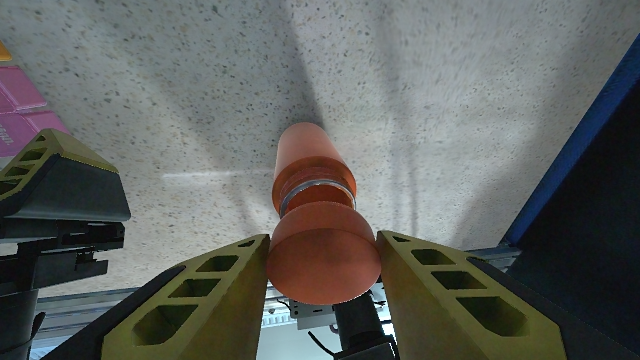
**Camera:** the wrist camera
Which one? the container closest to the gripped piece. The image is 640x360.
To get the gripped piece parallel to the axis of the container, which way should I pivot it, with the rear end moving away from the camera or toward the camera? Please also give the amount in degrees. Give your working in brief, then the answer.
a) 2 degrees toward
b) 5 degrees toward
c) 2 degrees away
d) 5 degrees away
Leading end at (322, 240)
10 mm back along its center line: (323, 256)
If it were straight, that would be at (326, 256)
The difference has a component of 0.6 px toward the camera
At about 1.41 px/mm, that's 0.6 / 1.41 = 0.4 mm
Its rear end leans asin(0.4 / 10) = 2° that way, so its leading end points away from the camera
Final answer: c
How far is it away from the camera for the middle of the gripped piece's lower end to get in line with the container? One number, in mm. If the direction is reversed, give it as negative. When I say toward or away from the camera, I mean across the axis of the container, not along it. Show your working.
Leading end at (322, 240), container at (319, 214)
Gap along the axis ≈ 9.2 mm
Pushed straight on, it lands at (320, 228)
Its miss has a component of 14.1 px away from the camera
Scale that way ≈ 1.39 px/mm
Offset = 14.1 / 1.39 = 10.1 mm
Final answer: -10.1
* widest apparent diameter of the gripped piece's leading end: 97 px
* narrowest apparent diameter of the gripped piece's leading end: 71 px
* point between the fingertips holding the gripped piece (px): (322, 240)
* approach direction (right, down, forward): [-0.14, -0.48, 0.86]
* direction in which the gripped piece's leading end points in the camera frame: [-0.02, -0.47, 0.88]
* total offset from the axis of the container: 10.3 mm
